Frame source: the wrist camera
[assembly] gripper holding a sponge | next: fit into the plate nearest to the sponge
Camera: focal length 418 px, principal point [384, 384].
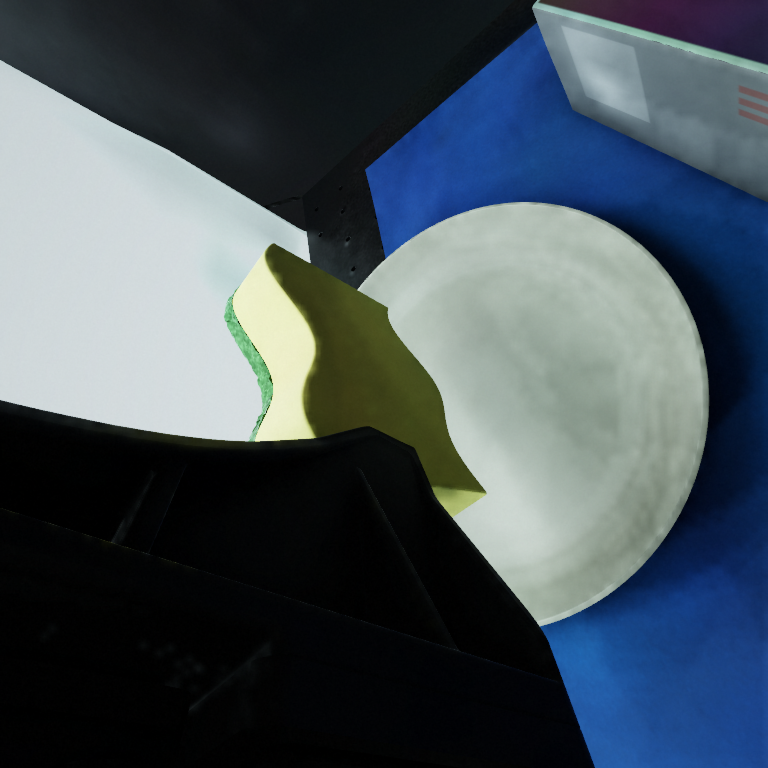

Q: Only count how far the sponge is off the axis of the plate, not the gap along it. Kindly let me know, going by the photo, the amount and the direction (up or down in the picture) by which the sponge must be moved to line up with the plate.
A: Up, 9.5 mm

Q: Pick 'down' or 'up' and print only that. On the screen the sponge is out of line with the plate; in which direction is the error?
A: down

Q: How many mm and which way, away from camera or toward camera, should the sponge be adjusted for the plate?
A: 3.0 mm away from the camera.

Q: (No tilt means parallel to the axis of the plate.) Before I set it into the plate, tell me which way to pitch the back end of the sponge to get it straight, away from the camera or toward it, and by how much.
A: Toward the camera by 7°

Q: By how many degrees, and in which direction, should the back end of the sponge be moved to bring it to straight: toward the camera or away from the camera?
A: 7°, toward the camera

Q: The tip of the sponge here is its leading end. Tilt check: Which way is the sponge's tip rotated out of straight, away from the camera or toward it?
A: The tip is rotated 7° toward the camera.
